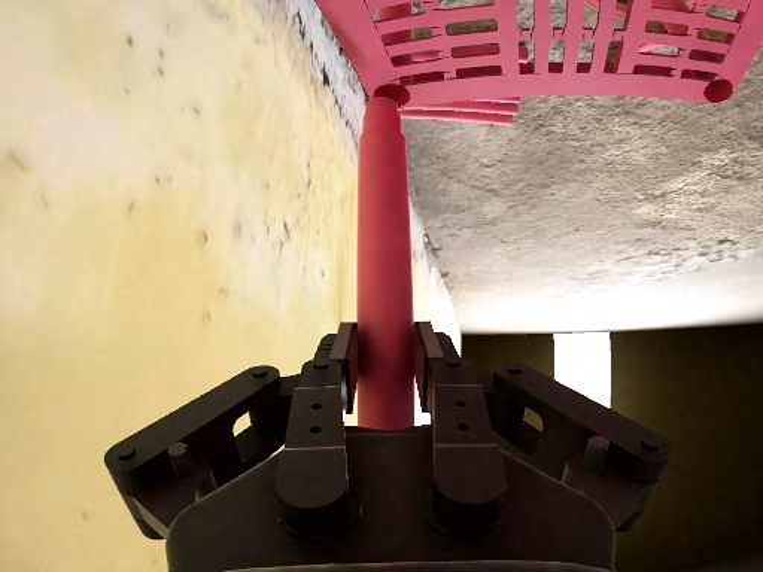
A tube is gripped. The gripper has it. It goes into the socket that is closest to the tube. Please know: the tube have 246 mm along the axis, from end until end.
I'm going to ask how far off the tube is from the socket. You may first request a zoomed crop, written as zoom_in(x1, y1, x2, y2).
zoom_in(280, 0, 460, 180)
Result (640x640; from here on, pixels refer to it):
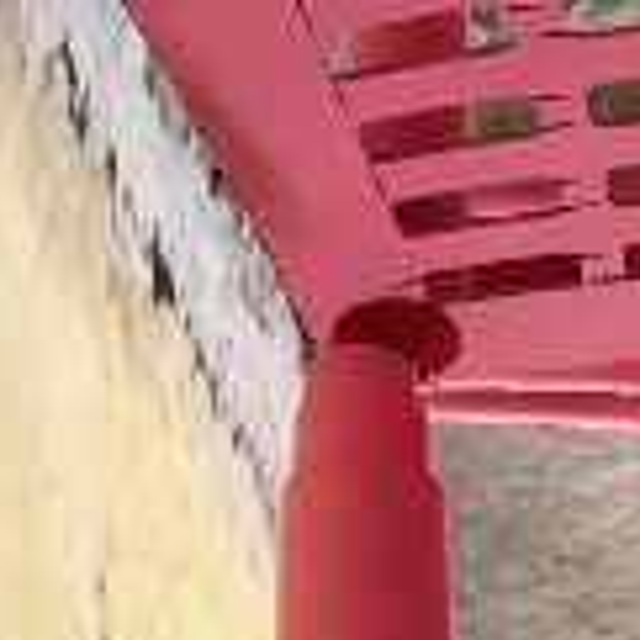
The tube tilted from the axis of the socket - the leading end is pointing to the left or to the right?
left
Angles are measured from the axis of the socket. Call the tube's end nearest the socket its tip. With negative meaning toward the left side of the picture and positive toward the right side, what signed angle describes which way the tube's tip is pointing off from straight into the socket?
-3°
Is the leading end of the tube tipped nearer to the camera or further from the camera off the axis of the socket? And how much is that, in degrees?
further, 2°
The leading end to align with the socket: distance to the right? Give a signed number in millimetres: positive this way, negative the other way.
5
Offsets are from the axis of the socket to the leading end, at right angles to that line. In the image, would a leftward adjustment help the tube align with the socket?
No
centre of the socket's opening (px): (395, 340)
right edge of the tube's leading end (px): (417, 382)
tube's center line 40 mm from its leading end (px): (363, 590)
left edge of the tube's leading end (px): (301, 381)
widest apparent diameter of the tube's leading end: 116 px
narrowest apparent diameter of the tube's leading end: 75 px
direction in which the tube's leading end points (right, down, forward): [-0.01, -0.97, 0.26]
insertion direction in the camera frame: [0.04, -0.97, 0.22]
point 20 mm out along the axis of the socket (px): (392, 435)
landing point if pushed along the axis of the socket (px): (362, 332)
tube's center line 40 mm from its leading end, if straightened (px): (347, 595)
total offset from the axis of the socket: 6 mm
